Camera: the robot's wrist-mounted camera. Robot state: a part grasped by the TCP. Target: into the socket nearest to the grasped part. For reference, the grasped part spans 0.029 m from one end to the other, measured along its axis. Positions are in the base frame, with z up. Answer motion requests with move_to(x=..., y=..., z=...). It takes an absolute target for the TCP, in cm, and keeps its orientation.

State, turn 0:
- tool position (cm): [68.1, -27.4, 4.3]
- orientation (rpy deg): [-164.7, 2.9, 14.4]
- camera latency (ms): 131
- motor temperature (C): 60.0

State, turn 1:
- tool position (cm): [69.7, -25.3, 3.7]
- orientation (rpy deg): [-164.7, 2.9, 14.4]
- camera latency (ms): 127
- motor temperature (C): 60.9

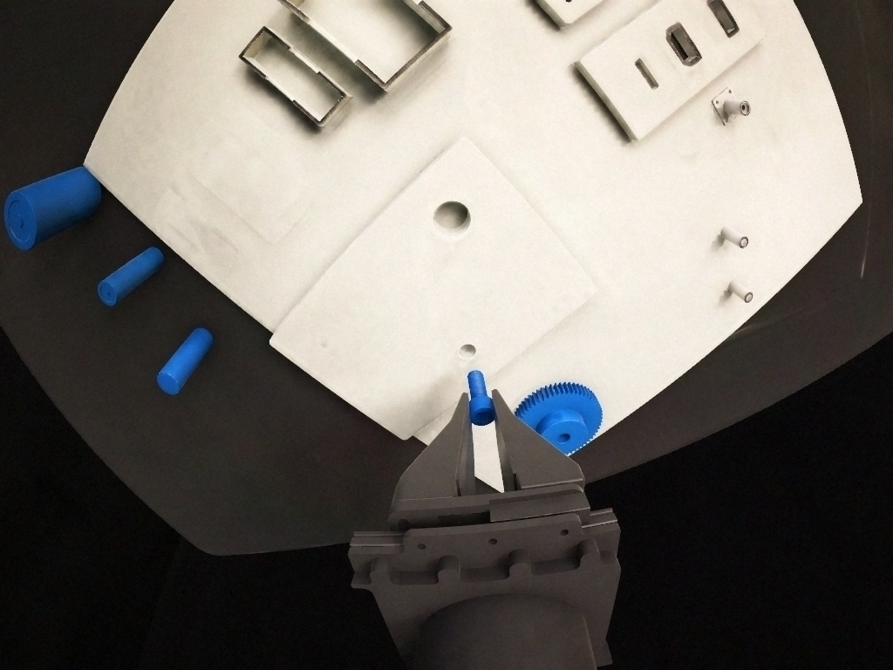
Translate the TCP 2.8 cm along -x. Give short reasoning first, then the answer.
Now at [69.7, -25.3, 3.7]
Move by [-2.8, 0.0, 0.0]
x: 69.7 - 2.8 = 66.9
y: -25.3 + 0.0 = -25.3
z: 3.7 + 0.0 = 3.7
=> move_to(x=66.9, y=-25.3, z=3.7)

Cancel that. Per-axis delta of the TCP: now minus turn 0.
[1.6, 2.1, -0.6]
